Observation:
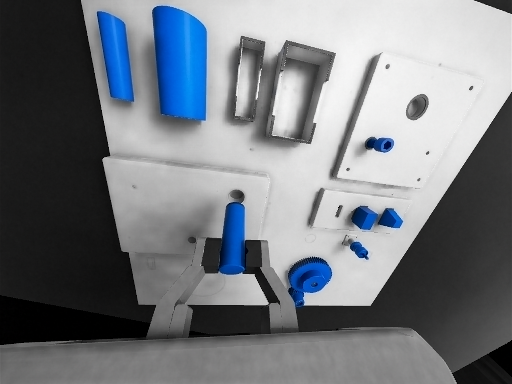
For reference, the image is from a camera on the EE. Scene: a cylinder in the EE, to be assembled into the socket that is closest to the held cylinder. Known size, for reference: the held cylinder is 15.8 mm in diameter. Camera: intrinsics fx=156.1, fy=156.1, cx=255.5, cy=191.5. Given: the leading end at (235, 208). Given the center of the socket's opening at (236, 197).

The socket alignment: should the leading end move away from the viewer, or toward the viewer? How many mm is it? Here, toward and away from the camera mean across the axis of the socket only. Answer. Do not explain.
away, 4.8 mm
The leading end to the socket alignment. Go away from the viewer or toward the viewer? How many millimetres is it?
away, 4.8 mm
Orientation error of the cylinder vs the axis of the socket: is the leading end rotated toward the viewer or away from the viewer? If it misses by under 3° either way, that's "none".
toward
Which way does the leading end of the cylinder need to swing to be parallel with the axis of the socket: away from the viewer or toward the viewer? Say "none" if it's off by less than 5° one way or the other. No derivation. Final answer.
away
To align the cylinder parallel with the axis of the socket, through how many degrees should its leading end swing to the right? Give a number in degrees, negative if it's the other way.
0
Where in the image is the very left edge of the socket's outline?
(227, 196)
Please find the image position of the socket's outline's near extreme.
(236, 189)
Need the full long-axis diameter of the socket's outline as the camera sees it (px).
16 px
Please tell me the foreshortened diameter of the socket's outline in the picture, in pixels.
15 px
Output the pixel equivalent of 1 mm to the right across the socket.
1.0
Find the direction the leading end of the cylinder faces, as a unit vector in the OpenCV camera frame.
[-0.05, -0.69, 0.72]
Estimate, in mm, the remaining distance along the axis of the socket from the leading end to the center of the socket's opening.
31.7 mm
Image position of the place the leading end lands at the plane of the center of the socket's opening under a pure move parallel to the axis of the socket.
(236, 193)
